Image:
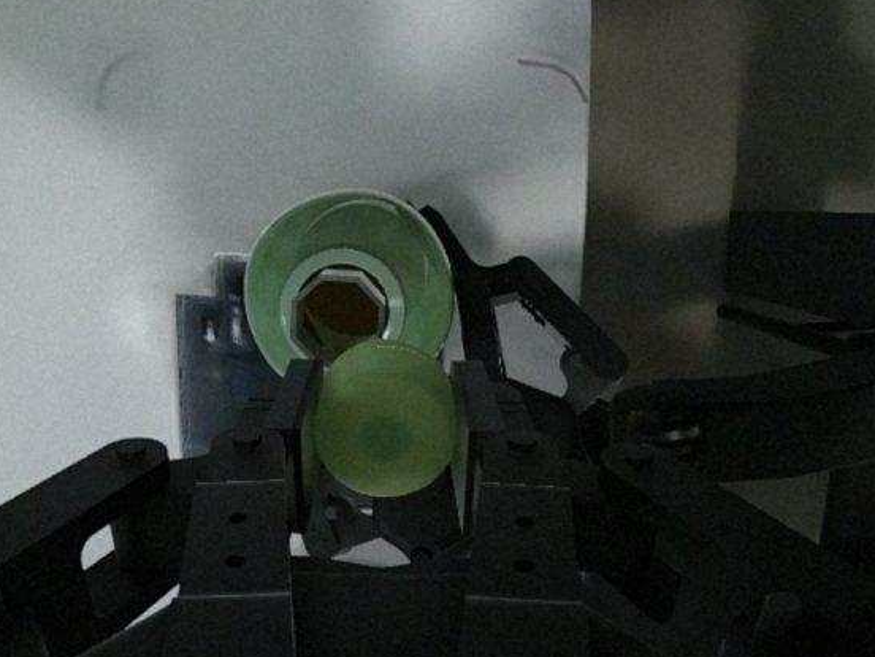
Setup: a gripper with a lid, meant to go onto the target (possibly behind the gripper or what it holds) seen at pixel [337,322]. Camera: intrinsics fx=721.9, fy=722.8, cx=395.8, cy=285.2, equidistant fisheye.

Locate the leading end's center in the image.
(386, 400)
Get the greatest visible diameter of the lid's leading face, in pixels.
132 px
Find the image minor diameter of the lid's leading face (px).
118 px
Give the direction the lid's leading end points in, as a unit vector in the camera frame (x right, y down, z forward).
[0.00, -0.28, 0.96]
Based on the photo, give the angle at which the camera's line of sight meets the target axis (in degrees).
10°
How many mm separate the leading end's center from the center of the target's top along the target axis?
Can't tell exactly when looking along the axis: probably 0 to 18 mm. A side view would help.
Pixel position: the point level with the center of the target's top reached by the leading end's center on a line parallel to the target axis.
(386, 384)
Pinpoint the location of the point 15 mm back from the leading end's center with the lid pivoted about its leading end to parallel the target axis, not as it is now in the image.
(386, 420)
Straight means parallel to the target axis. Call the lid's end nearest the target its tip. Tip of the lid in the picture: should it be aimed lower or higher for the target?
lower
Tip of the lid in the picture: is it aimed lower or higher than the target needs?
higher
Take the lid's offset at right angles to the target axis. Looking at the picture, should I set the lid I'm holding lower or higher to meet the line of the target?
higher
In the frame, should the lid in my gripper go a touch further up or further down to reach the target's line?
up
